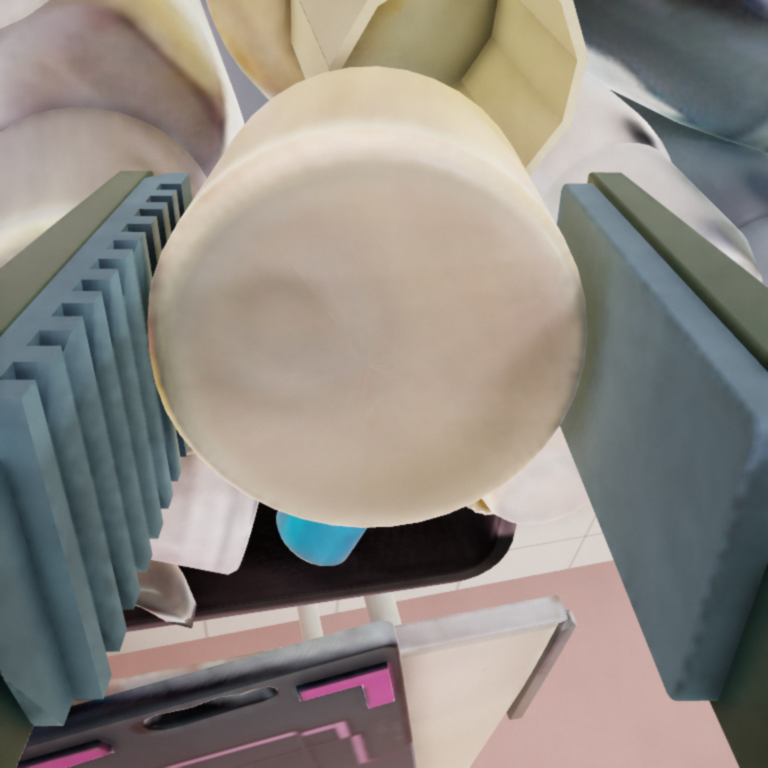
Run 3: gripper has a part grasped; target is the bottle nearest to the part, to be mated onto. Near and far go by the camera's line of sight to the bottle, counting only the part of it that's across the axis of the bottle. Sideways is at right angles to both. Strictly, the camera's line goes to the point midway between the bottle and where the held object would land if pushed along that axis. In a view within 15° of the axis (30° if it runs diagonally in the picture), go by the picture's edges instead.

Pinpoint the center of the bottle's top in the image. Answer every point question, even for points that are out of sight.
(458, 98)
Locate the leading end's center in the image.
(371, 238)
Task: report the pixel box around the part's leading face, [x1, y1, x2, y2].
[209, 66, 532, 378]
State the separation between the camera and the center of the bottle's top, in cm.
10.1 cm
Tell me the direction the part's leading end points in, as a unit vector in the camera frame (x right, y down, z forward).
[-0.02, -0.50, 0.86]
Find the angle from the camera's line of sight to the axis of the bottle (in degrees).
32°
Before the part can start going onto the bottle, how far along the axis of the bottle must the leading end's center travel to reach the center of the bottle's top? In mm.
10.8 mm
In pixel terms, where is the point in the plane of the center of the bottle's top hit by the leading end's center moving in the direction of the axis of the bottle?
(353, 191)
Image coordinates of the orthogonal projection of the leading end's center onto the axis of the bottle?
(487, 141)
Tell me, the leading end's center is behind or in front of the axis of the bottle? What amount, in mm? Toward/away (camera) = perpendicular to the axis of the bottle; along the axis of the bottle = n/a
Behind, 4.3 mm
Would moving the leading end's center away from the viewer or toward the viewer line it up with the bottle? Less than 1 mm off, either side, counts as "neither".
Toward
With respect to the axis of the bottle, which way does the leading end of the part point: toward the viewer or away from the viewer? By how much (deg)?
Away, 21°
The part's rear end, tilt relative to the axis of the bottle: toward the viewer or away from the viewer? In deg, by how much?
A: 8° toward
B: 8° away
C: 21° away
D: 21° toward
D
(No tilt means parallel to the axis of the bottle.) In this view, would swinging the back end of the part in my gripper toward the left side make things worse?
Yes
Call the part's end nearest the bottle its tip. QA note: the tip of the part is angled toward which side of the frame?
Right
